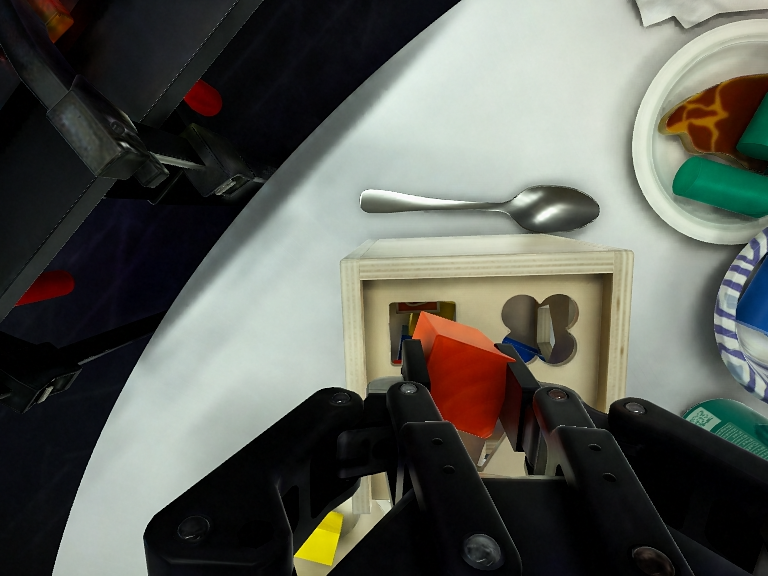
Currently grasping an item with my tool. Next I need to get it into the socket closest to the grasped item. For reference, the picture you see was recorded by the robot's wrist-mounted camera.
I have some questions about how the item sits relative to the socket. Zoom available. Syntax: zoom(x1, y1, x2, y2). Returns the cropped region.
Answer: zoom(340, 250, 530, 440)
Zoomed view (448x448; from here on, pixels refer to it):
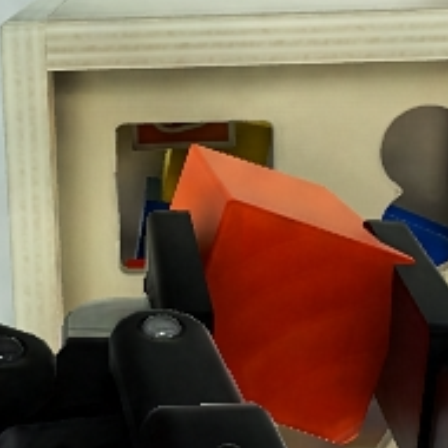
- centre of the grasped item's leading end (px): [236, 233]
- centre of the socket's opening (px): [195, 199]
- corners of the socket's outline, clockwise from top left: [114, 123], [273, 120], [274, 273], [119, 275]
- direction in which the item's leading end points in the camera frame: [0.00, -0.08, 1.00]
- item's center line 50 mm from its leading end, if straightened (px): [259, 334]
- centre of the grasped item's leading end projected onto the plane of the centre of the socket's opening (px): [228, 198]
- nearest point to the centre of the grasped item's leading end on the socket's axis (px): [199, 233]
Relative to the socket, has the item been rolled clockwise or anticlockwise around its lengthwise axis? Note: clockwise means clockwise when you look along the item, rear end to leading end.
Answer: clockwise
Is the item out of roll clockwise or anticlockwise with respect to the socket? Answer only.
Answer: clockwise
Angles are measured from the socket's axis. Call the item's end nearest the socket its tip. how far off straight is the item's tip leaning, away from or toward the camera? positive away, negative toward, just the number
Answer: +5°
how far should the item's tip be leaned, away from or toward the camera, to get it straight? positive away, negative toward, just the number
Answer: -5°
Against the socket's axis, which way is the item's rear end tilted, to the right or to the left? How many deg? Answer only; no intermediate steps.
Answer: right, 4 degrees
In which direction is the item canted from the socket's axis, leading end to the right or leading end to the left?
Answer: left
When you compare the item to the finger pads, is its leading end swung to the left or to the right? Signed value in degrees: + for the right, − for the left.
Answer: 0
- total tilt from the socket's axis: 6 degrees
